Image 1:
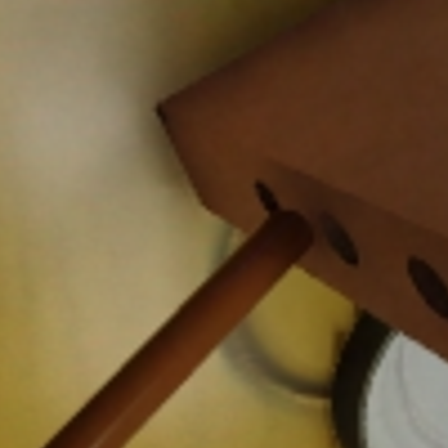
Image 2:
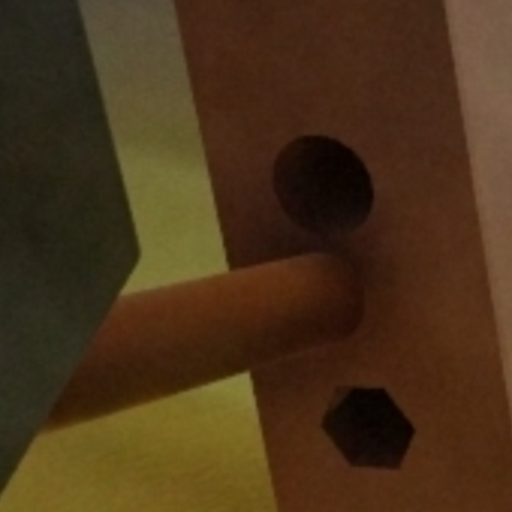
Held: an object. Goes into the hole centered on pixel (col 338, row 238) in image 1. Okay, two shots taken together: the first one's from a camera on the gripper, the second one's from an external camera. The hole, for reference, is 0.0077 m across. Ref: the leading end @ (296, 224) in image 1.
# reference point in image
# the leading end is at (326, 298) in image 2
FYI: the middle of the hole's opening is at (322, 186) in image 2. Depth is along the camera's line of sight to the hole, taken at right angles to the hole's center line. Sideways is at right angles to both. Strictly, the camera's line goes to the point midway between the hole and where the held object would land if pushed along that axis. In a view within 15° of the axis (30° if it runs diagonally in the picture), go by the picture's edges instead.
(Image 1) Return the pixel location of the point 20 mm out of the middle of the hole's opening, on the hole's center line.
(198, 323)
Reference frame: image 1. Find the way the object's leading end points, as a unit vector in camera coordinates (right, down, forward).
[0.68, -0.61, 0.41]
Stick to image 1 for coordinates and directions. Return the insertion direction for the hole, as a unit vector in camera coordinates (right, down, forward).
[0.86, -0.49, 0.14]
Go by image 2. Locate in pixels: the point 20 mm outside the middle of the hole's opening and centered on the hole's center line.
(192, 308)
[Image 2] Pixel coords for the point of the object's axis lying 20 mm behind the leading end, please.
(210, 329)
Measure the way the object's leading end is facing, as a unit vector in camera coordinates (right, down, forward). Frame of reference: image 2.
[0.42, -0.09, 0.90]
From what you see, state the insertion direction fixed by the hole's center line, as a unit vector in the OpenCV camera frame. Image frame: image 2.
[0.46, -0.42, 0.79]
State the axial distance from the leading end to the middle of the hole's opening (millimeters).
2 mm
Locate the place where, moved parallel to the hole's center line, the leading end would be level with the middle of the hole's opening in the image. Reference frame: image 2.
(335, 289)
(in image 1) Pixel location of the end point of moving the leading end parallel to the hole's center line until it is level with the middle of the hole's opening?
(306, 218)
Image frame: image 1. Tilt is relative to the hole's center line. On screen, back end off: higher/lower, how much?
Lower, 13°
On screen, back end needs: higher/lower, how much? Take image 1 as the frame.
Higher, 13°
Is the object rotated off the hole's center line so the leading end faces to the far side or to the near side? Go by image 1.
far side
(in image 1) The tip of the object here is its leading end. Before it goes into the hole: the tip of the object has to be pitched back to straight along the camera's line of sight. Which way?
Toward the lens
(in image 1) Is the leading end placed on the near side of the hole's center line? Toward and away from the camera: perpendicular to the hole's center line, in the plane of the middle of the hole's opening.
no
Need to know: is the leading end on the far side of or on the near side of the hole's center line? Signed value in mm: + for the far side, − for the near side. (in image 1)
7
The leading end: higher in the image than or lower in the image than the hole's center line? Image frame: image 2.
lower
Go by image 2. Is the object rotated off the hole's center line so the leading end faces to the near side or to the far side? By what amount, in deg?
far side, 16 degrees
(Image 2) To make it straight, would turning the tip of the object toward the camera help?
Yes
